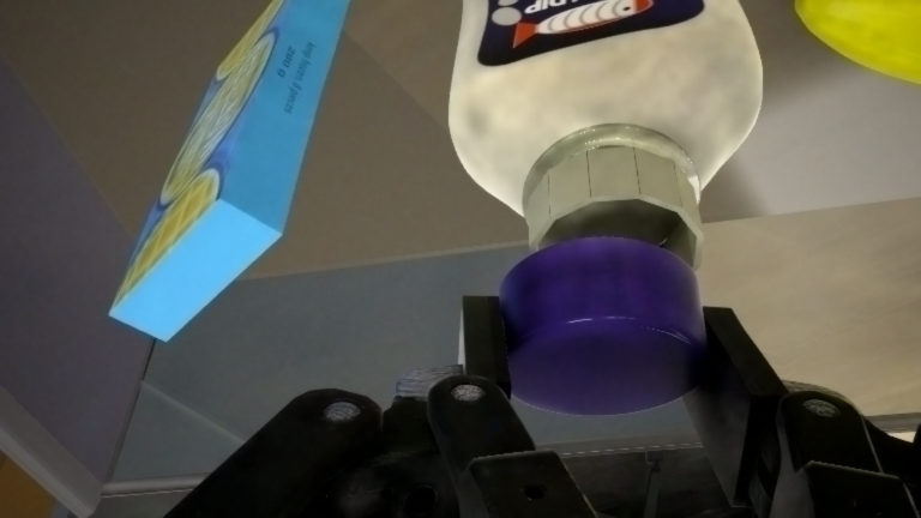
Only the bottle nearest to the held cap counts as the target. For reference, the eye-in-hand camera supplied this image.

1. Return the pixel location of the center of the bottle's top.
[615, 256]
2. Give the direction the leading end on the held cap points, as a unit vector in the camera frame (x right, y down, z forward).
[0.02, -0.83, 0.56]
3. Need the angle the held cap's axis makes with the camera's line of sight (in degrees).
59
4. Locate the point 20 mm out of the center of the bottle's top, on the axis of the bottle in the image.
[624, 333]
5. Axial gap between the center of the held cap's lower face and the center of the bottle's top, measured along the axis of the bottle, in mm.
10.3 mm
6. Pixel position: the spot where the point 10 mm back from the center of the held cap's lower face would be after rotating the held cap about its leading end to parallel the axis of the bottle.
[598, 335]
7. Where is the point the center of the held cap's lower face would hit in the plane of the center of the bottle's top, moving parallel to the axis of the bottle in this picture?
[591, 257]
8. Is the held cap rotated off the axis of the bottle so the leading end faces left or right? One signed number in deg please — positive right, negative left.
+1
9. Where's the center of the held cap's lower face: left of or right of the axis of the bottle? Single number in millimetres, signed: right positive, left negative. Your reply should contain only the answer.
-5.0
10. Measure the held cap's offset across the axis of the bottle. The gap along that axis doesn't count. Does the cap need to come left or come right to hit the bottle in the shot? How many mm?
Right, 5.0 mm
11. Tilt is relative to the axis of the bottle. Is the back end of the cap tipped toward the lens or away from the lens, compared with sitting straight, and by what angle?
Away from the lens, 8°
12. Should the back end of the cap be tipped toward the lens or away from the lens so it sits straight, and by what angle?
Toward the lens, 8°
